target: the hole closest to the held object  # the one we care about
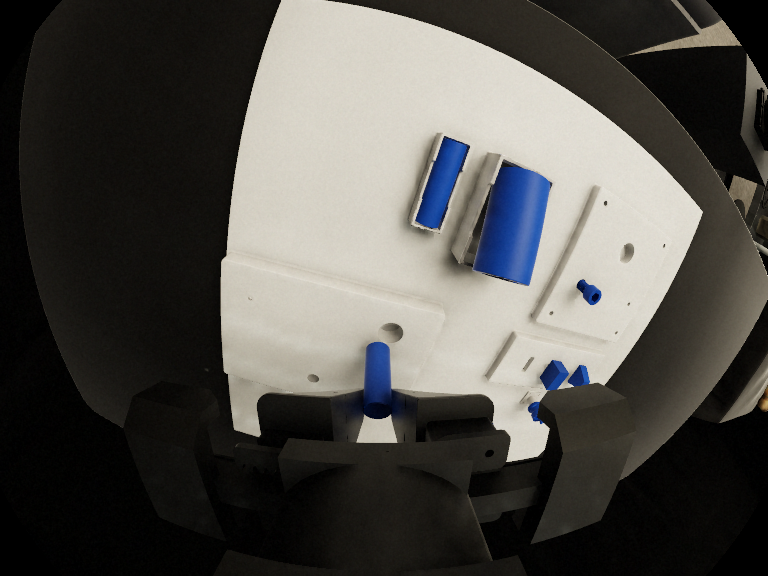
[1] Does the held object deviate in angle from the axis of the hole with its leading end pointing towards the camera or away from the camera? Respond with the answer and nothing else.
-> towards

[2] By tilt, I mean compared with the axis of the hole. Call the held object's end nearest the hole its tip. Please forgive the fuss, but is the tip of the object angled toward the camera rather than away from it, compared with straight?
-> Yes

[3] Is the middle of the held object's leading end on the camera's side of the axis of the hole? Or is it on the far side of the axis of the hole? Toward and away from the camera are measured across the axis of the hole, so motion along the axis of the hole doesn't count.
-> far side

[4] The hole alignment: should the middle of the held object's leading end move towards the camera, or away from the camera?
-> towards

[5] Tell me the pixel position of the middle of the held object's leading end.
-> (377, 350)

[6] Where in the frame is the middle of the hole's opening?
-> (390, 333)

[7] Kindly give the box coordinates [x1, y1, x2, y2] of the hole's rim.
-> [377, 323, 403, 343]

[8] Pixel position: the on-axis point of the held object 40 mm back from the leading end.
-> (377, 398)

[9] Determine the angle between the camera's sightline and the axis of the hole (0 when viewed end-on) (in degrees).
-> 37°

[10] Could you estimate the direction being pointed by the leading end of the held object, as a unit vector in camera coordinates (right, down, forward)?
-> [-0.01, -0.52, 0.86]

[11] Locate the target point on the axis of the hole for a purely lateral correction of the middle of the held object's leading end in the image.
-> (391, 341)

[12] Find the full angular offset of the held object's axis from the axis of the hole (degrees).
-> 3°
